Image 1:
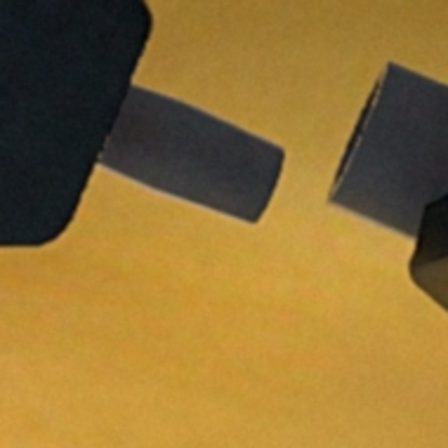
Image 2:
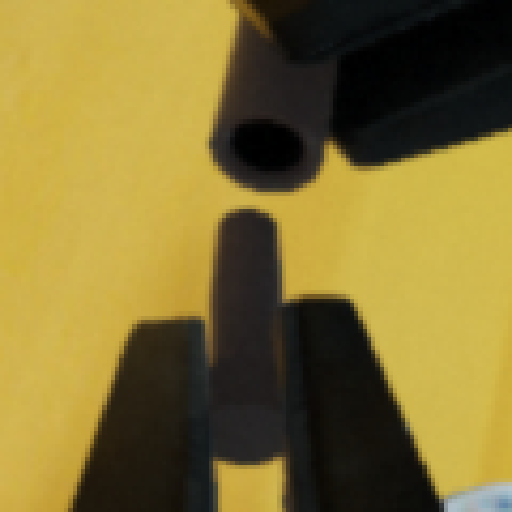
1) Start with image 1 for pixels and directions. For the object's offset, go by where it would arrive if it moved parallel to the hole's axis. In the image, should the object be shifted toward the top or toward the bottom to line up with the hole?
Toward the top
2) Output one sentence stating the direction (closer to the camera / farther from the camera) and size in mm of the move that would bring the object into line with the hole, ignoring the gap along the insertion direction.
Move it 0.9 mm closer to the camera.
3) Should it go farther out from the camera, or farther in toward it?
Farther in toward the camera, 0.9 mm.
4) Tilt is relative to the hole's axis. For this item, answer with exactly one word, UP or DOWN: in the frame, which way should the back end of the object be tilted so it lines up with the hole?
UP
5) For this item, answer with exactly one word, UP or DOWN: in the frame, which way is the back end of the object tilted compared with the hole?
DOWN
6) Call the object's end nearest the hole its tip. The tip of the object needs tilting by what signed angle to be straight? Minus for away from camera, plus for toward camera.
+9°
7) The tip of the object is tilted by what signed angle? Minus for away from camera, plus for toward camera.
-9°
